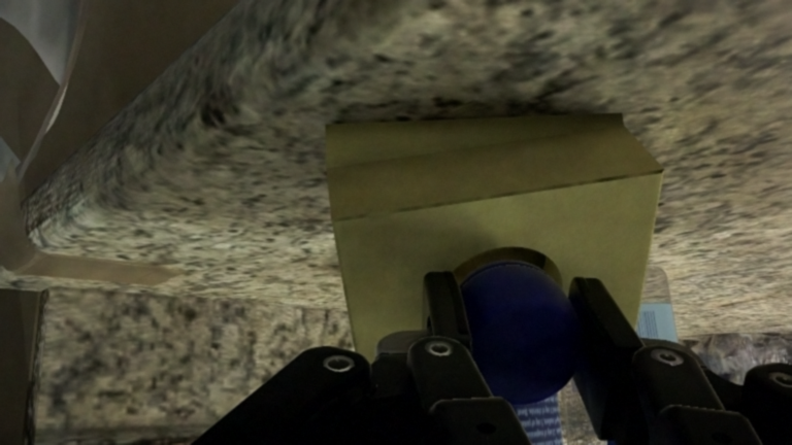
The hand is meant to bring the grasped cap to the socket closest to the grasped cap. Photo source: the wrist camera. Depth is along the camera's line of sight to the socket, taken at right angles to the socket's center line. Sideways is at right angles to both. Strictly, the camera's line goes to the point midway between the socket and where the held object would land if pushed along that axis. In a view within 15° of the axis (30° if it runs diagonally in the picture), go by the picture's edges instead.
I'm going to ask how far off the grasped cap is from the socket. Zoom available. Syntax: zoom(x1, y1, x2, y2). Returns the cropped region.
zoom(360, 185, 620, 445)
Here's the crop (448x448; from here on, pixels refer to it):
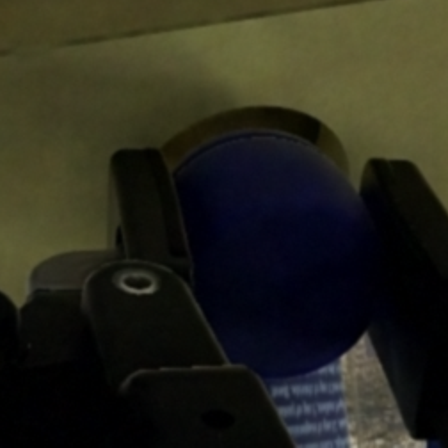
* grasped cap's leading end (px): (248, 216)
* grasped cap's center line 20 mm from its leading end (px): (275, 280)
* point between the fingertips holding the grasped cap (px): (255, 217)
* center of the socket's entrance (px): (241, 194)
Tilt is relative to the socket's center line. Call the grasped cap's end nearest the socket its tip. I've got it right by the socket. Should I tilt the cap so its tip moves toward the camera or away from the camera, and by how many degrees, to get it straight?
Tip toward the camera, 18°
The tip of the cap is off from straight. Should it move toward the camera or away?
toward
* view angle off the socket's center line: 45°
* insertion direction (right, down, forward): [-0.13, -0.57, 0.81]
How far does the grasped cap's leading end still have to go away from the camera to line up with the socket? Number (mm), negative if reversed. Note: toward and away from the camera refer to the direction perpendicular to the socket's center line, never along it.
0.2
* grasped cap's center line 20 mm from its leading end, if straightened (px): (287, 314)
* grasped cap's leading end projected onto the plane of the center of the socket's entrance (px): (240, 194)
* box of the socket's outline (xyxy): [131, 106, 348, 274]
